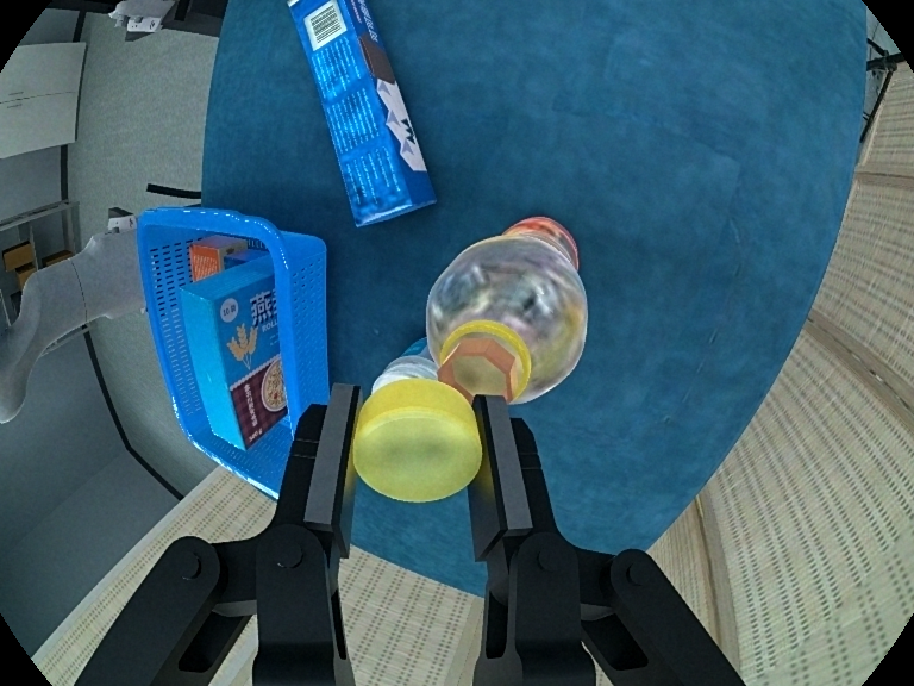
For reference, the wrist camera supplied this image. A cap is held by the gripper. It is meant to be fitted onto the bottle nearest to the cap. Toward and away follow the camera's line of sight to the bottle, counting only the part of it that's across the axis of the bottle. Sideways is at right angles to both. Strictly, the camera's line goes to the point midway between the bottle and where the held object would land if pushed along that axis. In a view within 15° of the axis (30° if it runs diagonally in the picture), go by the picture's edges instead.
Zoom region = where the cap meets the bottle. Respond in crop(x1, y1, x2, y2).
crop(310, 300, 560, 550)
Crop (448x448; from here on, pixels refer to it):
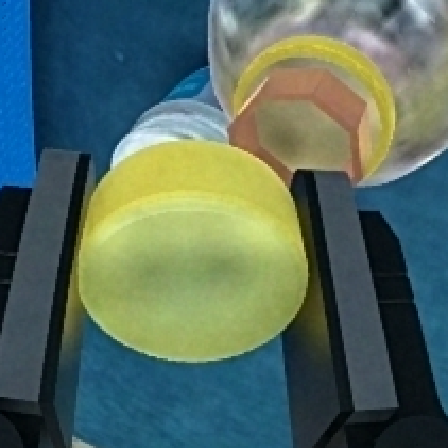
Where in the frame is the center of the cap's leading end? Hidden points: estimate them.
[192, 224]
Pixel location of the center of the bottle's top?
[294, 154]
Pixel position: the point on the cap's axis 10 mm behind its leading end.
[192, 272]
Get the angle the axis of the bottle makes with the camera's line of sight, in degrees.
35°
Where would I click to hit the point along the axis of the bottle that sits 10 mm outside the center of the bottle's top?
[277, 187]
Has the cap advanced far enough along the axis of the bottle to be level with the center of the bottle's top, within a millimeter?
no
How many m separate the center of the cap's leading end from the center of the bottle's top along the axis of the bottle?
0.0234 m
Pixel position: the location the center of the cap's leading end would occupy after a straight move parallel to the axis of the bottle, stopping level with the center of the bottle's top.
[245, 142]
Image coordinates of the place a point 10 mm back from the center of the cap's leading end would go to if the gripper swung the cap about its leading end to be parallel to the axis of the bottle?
[162, 268]
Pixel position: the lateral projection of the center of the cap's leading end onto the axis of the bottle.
[250, 240]
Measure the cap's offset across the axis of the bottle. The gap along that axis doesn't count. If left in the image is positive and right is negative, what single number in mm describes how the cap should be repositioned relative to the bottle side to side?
-8.0 mm
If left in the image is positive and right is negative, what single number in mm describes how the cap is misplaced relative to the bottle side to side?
+8.0 mm
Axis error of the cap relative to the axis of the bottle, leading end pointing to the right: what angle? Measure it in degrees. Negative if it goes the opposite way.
-20
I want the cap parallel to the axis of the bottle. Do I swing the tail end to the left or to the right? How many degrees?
left, 20°
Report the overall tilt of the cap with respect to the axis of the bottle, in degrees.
22°
